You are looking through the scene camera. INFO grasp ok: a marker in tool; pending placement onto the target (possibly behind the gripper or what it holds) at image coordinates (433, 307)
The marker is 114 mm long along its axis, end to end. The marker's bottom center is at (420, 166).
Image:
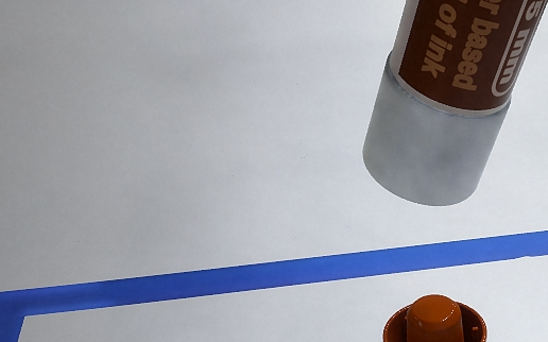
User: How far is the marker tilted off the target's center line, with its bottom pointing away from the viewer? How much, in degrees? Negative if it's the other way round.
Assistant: +7
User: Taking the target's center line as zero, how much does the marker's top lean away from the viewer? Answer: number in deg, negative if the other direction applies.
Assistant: -7
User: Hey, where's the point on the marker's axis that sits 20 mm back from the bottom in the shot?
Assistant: (458, 53)
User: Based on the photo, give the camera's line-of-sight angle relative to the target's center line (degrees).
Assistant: 49 deg
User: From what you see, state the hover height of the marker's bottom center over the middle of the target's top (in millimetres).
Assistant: 26.7 mm
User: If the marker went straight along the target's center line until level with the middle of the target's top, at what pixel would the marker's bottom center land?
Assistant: (429, 301)
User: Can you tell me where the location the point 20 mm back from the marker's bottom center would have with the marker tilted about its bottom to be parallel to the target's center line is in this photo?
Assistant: (413, 39)
